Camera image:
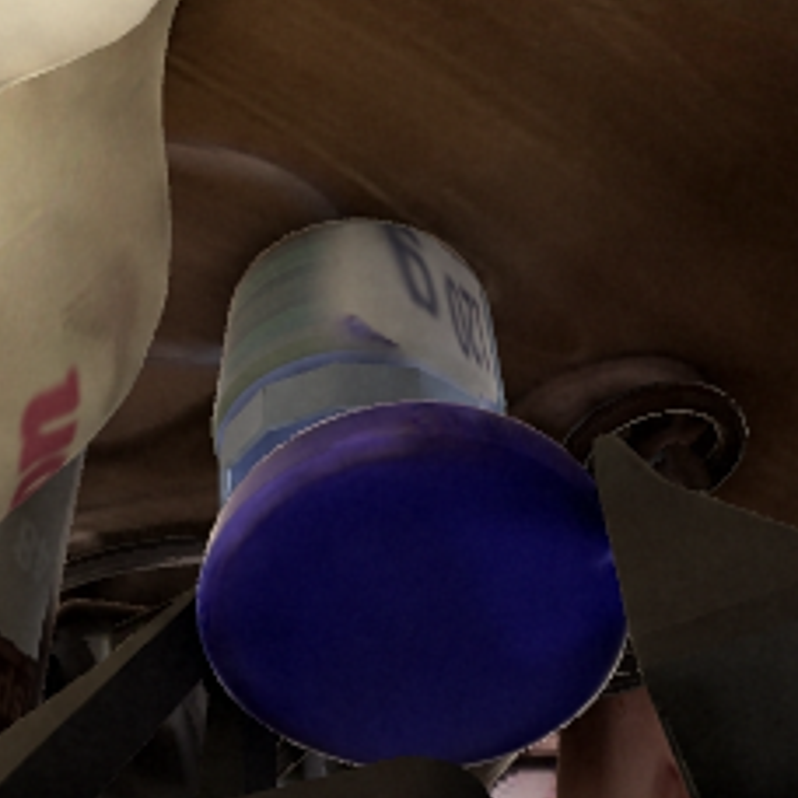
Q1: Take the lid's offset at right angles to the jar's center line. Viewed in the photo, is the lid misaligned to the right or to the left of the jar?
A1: Right

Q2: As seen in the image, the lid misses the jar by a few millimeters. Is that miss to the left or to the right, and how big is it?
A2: To the right, 9.0 mm

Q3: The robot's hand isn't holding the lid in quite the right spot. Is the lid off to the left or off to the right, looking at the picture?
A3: It's off to the right.

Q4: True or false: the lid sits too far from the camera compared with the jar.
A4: False

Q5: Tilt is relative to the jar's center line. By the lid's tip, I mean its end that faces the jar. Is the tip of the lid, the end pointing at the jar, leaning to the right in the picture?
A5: Yes

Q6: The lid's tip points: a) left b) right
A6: b

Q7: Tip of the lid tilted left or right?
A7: Right

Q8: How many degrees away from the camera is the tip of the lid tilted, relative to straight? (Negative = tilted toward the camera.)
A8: 19°
